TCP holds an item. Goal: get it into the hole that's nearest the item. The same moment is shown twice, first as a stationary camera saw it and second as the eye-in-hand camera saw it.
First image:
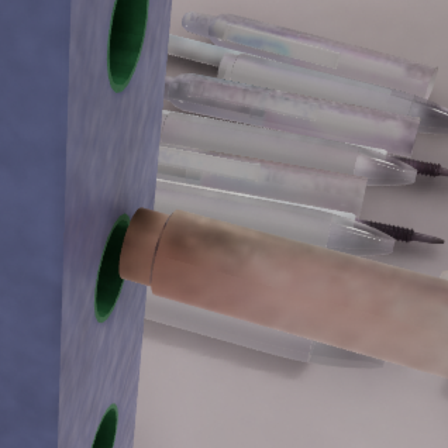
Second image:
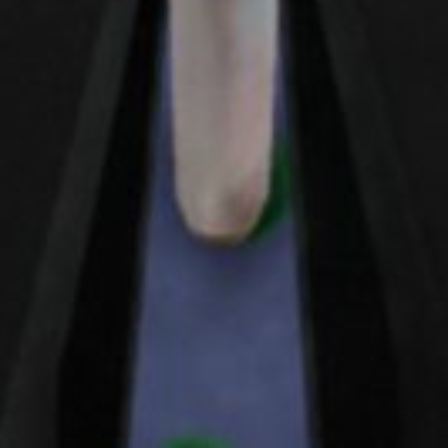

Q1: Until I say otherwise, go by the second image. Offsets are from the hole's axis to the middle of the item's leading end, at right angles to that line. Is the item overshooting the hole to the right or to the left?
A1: left
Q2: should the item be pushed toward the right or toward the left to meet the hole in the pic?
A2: toward the right
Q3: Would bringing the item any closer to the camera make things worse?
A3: Yes
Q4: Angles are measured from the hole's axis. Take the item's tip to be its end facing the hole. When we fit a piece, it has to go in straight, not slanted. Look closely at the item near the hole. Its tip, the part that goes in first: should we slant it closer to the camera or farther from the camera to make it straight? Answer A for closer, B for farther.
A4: B
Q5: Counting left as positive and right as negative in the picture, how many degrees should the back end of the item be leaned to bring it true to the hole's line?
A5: 2°
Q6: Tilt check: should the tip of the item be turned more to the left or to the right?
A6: right
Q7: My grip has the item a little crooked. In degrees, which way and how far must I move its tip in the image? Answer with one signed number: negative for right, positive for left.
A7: -2°
